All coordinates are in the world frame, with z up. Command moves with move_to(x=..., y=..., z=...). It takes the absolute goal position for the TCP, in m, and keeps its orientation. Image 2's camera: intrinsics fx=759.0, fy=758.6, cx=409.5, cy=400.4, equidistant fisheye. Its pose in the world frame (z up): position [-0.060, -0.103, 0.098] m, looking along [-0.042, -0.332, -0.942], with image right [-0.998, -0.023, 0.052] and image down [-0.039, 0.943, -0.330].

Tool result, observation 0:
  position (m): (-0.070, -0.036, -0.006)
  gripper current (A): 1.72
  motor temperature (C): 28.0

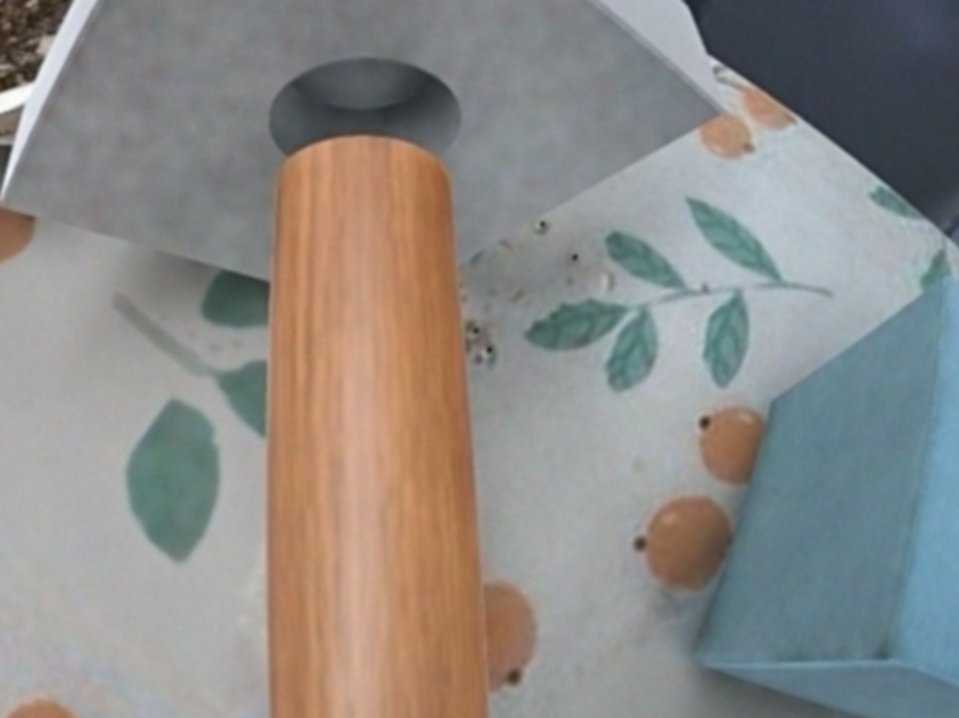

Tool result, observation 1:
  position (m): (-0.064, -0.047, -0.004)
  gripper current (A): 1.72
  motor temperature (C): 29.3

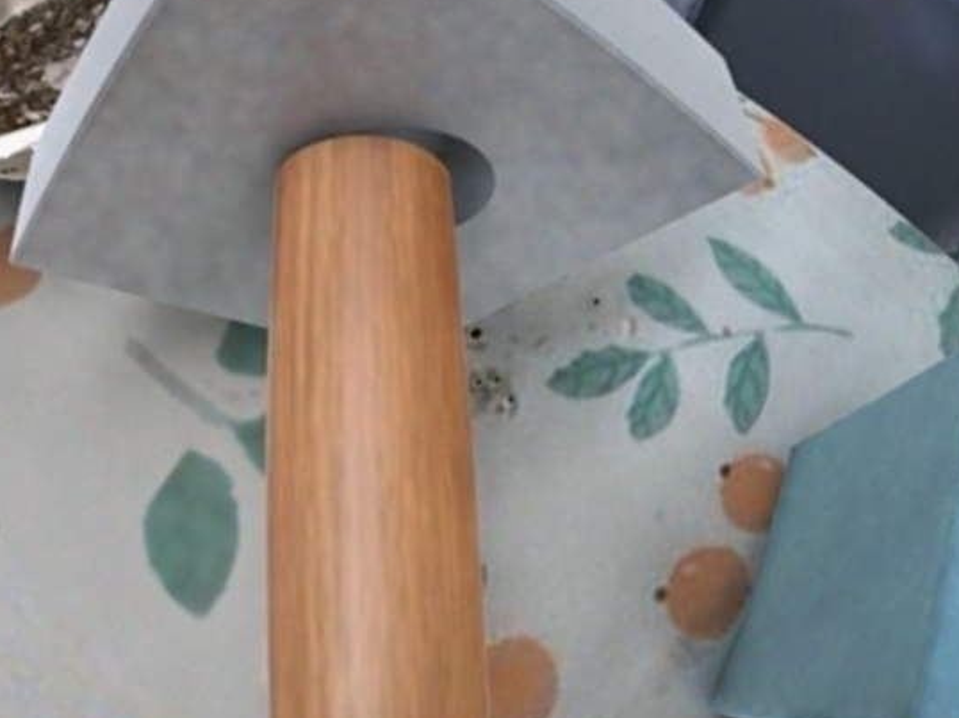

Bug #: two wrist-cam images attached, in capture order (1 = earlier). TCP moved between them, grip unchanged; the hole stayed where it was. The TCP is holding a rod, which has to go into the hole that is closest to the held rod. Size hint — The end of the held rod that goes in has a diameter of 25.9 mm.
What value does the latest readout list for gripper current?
1.72 A
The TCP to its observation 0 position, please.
move_to(x=-0.070, y=-0.036, z=-0.006)
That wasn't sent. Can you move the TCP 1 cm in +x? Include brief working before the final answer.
Now at (-0.064, -0.047, -0.004)
Move by (0.010, 0.000, 0.000)
x: -0.064 + 0.010 = -0.054
y: -0.047 + 0.000 = -0.047
z: -0.004 + 0.000 = -0.004
Answer: move_to(x=-0.054, y=-0.047, z=-0.004)
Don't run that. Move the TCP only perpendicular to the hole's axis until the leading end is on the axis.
move_to(x=-0.069, y=-0.047, z=-0.007)
